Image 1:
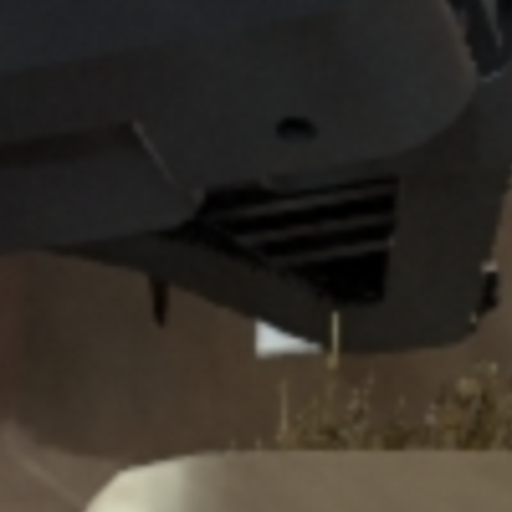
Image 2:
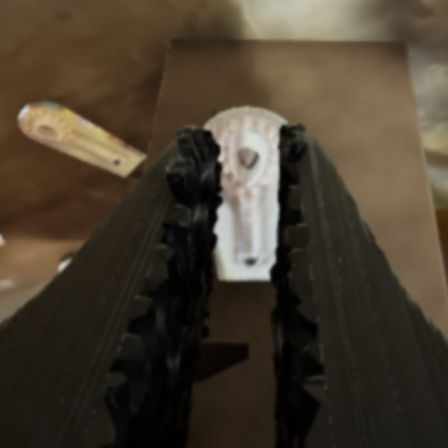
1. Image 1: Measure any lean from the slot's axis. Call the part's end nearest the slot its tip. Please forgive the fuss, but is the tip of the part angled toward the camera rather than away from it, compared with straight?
Yes

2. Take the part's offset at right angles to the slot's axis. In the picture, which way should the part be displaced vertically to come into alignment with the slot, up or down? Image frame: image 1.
Up
